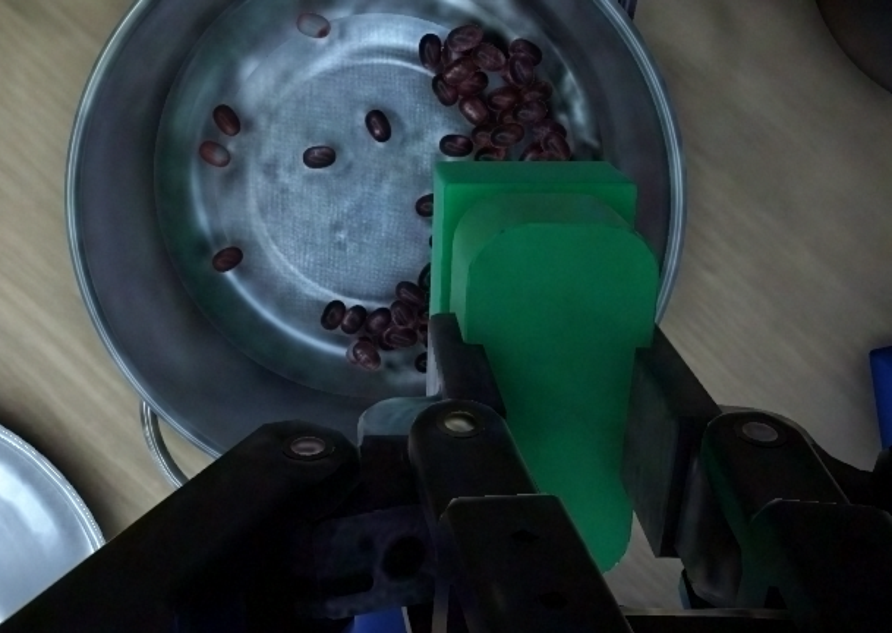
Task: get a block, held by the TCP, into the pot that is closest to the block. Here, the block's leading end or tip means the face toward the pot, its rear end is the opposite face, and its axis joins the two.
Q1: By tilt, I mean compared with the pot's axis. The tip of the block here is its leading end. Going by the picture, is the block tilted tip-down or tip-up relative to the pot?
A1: tip-up
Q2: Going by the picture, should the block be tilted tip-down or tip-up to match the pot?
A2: tip-down
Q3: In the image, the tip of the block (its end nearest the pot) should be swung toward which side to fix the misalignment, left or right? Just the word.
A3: right
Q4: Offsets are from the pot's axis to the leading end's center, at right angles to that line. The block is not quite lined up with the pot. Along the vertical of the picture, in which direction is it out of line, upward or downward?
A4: Downward
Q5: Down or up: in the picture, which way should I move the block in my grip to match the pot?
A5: up
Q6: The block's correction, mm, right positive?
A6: -27.2 mm
